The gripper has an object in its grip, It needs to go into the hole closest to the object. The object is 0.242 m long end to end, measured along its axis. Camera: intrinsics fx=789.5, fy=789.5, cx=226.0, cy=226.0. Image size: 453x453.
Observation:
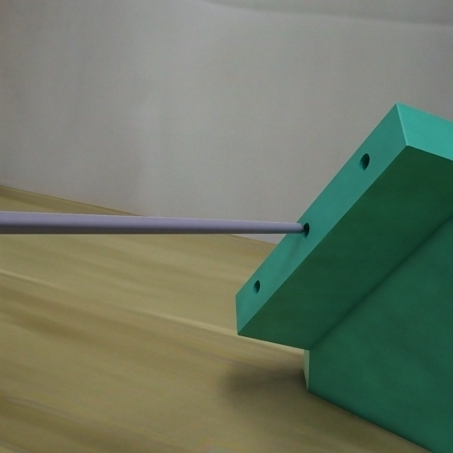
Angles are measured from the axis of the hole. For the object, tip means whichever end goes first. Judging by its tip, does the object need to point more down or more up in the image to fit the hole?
down

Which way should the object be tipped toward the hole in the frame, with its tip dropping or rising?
dropping

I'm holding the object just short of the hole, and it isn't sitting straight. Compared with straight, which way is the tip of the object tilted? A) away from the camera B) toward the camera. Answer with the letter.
A
